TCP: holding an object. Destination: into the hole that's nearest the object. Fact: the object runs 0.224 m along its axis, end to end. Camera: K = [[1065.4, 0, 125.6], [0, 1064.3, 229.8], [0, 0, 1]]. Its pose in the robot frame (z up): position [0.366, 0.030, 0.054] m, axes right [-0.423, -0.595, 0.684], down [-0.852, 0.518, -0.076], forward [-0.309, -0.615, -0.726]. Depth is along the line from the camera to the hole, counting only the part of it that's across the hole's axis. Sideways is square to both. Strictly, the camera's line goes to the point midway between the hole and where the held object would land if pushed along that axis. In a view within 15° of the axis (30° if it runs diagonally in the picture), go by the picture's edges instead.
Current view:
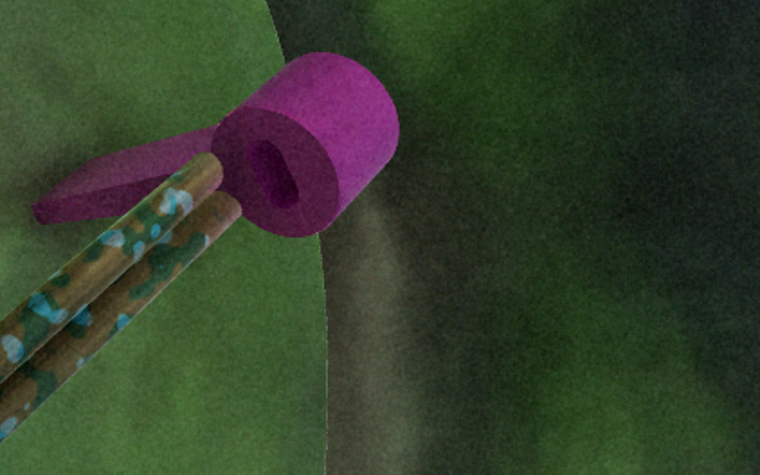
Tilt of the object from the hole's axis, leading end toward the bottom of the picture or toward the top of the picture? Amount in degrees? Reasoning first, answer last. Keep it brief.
Leading end at (220, 183)
50 mm back along its center line: (36, 348)
If it were straight, that would be at (37, 349)
The difference has a component of 1.5 px toward the top of the picture
At about 6.77 px/mm, that's 1.5 / 6.77 = 0.2 mm
Its tail end leans asin(0.2 / 50) = 0° that way
=> 0 deg

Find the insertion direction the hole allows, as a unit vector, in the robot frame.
[0.00, -1.00, 0.00]

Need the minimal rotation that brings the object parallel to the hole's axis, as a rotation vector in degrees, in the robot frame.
[0, 0, 0]

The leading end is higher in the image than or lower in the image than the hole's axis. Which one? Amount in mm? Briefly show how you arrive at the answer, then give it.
Leading end at (220, 183), hole at (272, 174)
Gap along the axis ≈ 14.7 mm
Pushed straight in, it lands at (263, 144)
Its miss has a component of 28.3 px toward the top of the picture
Scale that way ≈ 5.37 px/mm
Offset = 28.3 / 5.37 = 5.3 mm
=> Higher, 5.3 mm

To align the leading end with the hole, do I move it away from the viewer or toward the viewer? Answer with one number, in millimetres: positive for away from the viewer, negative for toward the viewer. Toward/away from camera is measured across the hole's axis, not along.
3.6

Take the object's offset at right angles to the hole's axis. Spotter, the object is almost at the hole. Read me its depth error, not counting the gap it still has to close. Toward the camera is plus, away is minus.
+3.6 mm

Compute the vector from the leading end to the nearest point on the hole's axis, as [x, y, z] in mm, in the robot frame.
[-6.3, 0.0, -0.9]

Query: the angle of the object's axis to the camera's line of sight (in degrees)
46 deg

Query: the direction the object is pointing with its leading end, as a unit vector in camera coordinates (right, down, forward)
[0.60, -0.51, 0.62]

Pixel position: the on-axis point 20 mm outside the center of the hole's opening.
(214, 229)
